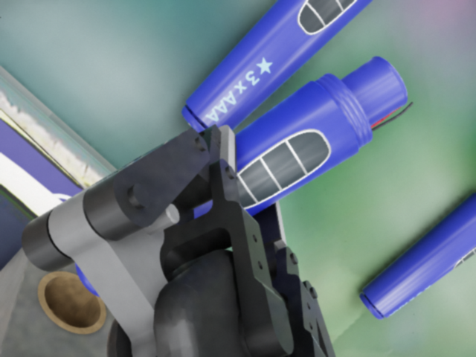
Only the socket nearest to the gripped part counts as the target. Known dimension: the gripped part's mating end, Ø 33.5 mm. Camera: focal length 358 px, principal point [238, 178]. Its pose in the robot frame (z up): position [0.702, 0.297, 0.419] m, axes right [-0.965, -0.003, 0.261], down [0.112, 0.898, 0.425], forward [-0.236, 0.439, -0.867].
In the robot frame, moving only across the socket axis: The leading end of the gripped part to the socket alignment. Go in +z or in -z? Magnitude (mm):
-z, 13 mm
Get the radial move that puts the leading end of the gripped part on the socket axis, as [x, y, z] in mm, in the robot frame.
[-5.5, 5.7, -13.1]
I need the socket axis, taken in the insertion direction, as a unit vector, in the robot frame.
[0.72, 0.70, 0.00]
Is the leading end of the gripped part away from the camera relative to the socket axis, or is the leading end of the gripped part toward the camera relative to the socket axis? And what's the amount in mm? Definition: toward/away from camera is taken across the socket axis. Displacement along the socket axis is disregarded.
toward, 15 mm
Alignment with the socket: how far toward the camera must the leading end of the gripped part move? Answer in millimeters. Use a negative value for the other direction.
-15
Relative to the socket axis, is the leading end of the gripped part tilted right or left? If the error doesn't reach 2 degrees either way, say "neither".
left
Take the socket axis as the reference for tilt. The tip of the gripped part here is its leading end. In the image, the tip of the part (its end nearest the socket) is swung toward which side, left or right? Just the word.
left
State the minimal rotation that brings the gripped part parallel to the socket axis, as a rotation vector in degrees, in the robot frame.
[3, -3, 12]
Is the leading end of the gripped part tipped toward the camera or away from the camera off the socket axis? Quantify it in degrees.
toward, 1 degree
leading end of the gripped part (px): [94, 274]
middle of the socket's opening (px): [74, 300]
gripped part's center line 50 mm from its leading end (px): [174, 221]
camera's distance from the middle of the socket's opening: 23.2 cm
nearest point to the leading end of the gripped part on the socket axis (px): [108, 264]
